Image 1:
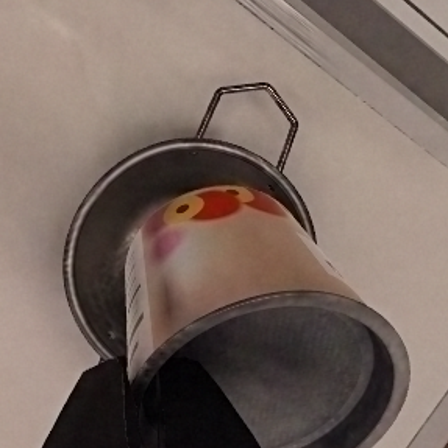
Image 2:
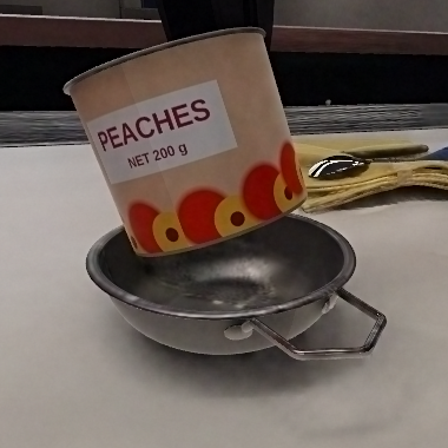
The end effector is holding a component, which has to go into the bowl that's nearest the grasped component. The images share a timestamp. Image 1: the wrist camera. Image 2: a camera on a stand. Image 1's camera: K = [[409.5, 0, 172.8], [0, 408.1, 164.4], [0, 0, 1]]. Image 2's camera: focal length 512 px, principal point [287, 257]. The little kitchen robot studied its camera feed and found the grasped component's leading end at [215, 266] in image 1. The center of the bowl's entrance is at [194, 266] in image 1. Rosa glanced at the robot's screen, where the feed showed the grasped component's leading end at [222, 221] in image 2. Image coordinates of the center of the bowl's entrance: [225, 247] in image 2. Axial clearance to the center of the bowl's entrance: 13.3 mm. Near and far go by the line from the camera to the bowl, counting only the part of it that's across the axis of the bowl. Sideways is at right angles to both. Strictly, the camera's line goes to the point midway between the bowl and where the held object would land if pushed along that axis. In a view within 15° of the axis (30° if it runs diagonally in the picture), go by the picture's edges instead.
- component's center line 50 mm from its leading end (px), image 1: [262, 390]
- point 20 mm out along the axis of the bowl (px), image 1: [201, 282]
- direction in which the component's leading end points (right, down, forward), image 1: [-0.13, -0.37, 0.92]
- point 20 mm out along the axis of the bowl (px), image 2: [224, 197]
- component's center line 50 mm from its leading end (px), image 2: [173, 78]
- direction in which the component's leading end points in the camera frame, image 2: [0.29, 0.92, 0.28]
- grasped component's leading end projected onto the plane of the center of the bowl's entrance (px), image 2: [223, 255]
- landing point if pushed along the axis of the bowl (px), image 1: [209, 256]
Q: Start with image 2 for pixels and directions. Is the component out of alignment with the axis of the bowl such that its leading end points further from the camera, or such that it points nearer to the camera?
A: nearer
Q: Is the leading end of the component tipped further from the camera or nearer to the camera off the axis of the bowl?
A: nearer
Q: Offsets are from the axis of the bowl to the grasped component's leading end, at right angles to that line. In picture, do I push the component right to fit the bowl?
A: Yes
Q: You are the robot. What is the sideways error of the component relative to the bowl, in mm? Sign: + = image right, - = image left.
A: -0.9 mm
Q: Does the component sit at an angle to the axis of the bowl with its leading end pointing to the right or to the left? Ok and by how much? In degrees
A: right, 18 degrees
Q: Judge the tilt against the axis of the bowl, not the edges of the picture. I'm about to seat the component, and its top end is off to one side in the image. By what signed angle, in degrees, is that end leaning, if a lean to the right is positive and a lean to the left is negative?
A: -18°
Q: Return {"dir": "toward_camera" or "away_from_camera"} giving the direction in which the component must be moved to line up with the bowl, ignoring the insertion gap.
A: {"dir": "away_from_camera"}
